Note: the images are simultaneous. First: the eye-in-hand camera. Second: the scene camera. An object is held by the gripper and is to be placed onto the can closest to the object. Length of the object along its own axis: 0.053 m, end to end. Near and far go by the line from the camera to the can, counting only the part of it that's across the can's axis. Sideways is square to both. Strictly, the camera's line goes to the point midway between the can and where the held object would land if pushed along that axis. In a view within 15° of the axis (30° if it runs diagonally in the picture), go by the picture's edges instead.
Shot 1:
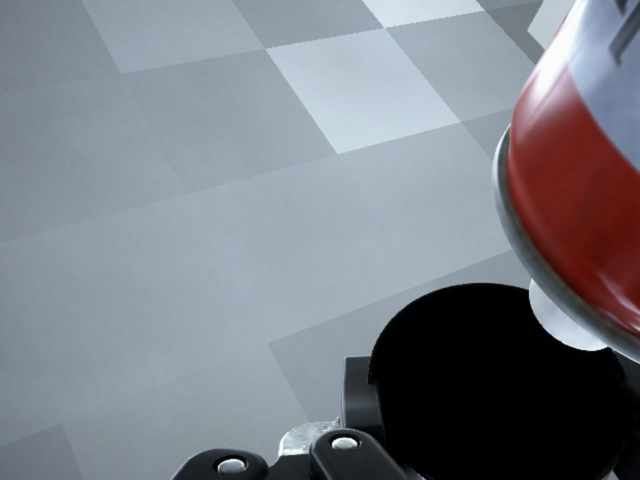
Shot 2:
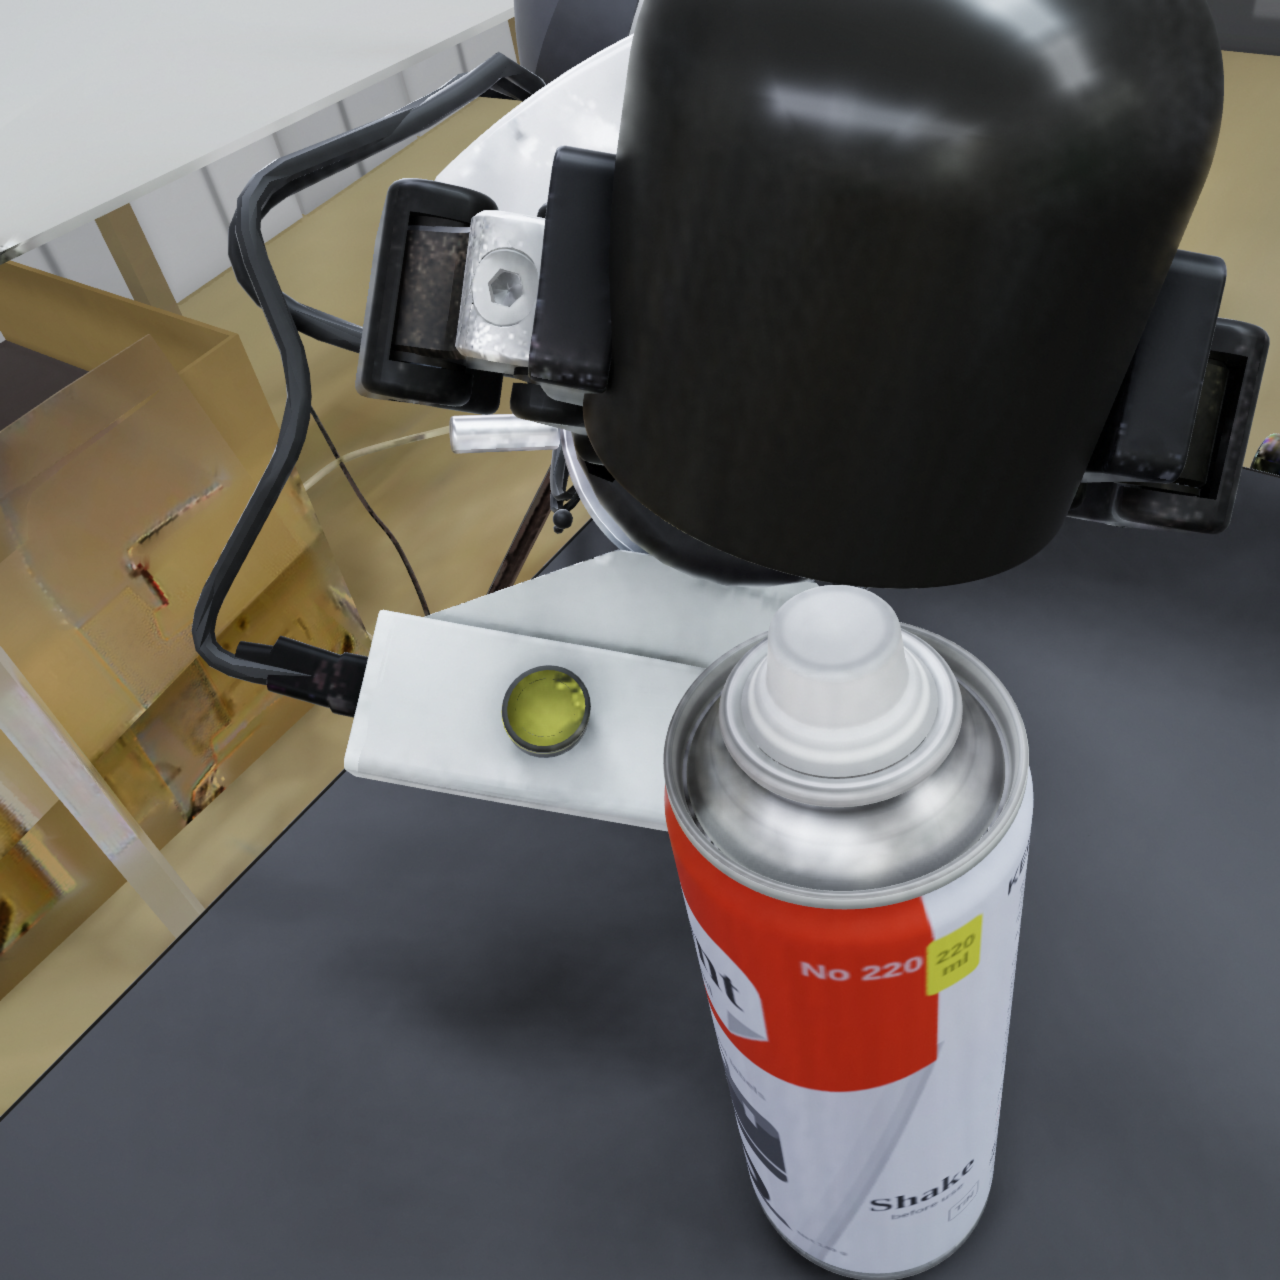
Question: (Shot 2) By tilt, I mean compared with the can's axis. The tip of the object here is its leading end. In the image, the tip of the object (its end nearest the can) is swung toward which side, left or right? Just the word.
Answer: left
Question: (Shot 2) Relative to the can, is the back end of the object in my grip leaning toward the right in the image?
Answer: Yes
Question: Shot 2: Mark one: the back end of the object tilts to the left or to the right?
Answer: right
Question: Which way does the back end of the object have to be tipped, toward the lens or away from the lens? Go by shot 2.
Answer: Toward the lens
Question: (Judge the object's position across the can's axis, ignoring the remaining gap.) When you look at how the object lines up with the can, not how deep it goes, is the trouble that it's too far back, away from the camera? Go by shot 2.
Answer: No
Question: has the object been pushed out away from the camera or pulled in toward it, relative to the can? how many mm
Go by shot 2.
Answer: pulled in toward the camera, 1.5 mm
